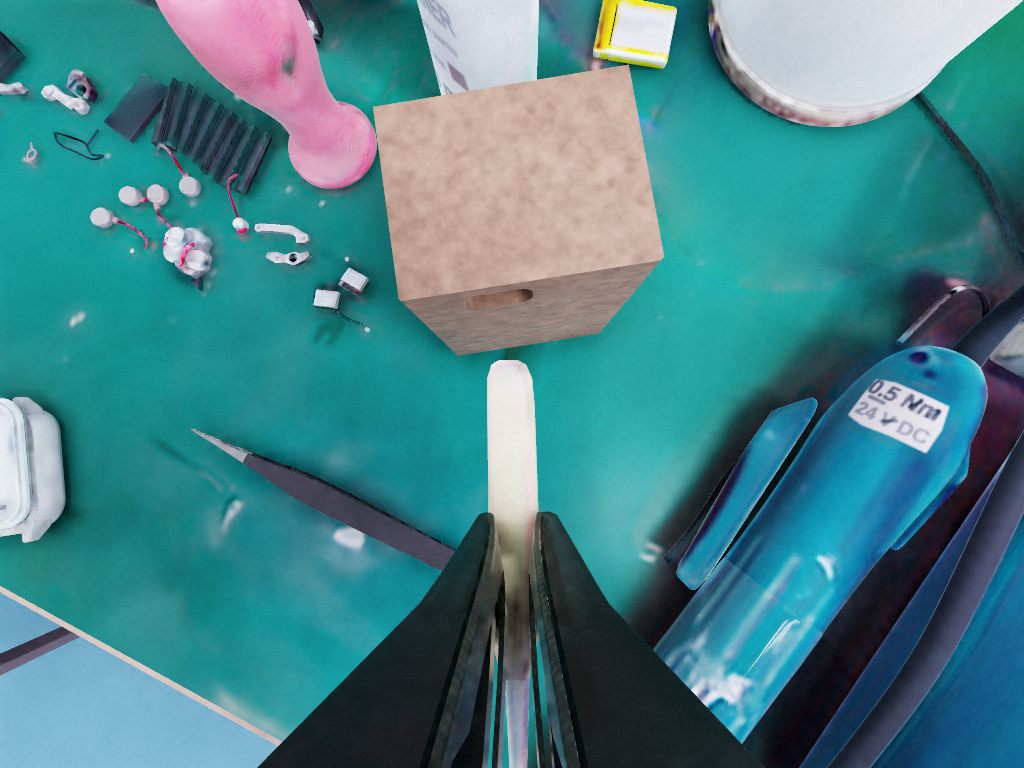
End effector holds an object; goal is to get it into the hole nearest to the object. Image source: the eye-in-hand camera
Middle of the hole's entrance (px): (499,299)
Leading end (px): (508,360)
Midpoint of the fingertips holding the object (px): (513,538)
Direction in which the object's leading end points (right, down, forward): [-0.02, -1.00, 0.07]
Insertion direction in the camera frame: [-0.15, -0.99, 0.08]
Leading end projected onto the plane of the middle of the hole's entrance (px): (499,299)
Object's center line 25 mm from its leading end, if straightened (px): (526,474)
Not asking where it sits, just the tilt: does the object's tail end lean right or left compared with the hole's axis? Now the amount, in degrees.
Left, 8°
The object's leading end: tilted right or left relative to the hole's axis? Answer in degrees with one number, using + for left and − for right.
-8
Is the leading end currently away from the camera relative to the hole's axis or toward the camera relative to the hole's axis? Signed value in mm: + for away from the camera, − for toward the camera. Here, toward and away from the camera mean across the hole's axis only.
0.4
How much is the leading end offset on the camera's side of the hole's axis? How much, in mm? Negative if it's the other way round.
-0.4
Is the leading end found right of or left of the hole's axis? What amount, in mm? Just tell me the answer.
Right, 0.1 mm
